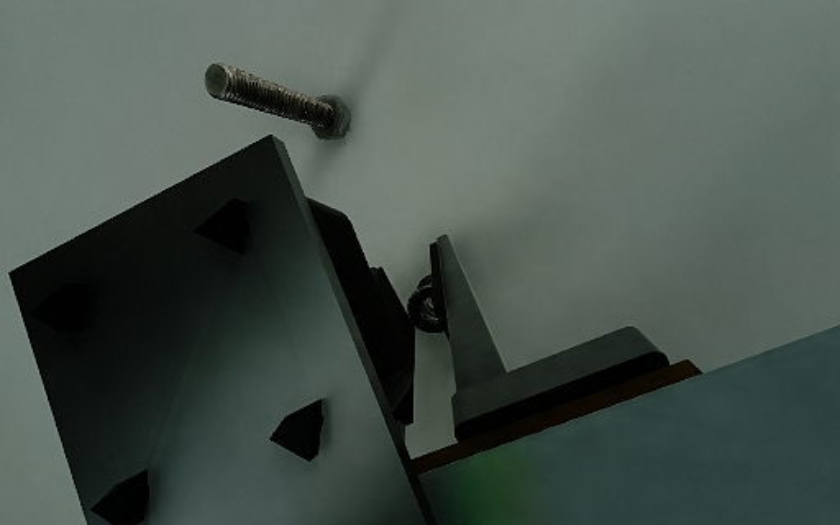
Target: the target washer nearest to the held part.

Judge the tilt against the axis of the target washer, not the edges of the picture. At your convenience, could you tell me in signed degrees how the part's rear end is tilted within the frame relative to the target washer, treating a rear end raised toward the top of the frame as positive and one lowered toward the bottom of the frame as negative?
-10°
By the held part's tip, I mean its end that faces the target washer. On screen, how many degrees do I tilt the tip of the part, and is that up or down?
10°, down
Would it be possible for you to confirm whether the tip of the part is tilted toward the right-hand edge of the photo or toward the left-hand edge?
It is tilted toward the left-hand edge.
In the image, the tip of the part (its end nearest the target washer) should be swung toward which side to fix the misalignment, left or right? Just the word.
right
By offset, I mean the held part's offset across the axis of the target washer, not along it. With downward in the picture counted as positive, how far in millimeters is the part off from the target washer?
+2.4 mm
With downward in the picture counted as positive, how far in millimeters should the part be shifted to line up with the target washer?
-2.4 mm
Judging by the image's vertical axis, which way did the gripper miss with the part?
Down
